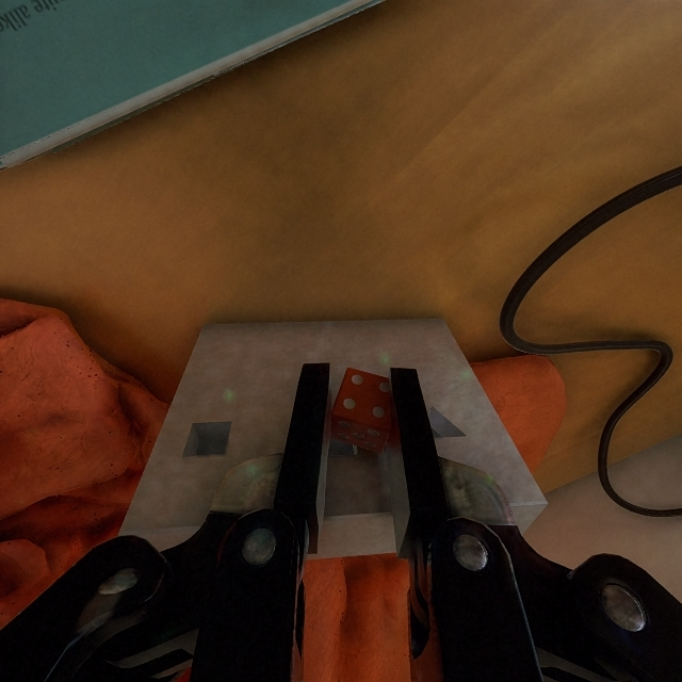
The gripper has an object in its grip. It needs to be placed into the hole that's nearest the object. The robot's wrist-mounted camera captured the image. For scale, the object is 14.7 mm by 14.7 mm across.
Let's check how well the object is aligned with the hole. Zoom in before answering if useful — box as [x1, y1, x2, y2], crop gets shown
[270, 300, 470, 500]
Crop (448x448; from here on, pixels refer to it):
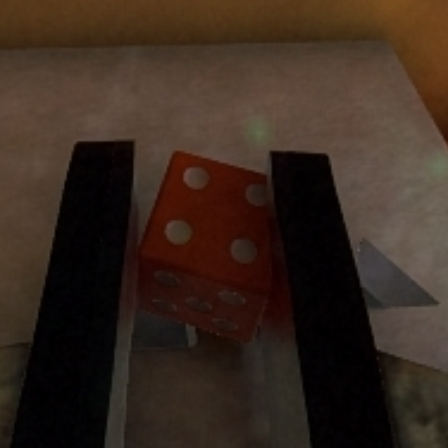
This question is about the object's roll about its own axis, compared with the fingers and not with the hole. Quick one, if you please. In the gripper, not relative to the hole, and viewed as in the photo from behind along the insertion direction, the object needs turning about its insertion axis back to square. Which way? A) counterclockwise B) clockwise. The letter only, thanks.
A
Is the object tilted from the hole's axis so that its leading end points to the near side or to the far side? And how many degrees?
Far side, 13°
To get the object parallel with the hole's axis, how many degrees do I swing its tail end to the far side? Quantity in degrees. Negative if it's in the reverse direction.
13
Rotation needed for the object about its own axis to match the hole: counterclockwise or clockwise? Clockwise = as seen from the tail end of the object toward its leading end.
Counterclockwise
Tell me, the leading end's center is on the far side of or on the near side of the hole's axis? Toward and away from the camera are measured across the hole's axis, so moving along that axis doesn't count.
Near side
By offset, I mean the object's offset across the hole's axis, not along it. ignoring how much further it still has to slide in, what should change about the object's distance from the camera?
make it farther
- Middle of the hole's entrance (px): (129, 295)
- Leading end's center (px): (207, 274)
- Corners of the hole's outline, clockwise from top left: (68, 250), (183, 245), (197, 346), (66, 354)
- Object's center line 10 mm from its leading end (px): (214, 235)
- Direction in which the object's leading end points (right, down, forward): [-0.03, 0.63, 0.78]
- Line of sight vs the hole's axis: 37°
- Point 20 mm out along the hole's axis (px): (129, 188)
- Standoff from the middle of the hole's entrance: 6.5 mm
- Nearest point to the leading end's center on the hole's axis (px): (129, 263)
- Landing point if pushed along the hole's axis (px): (204, 305)
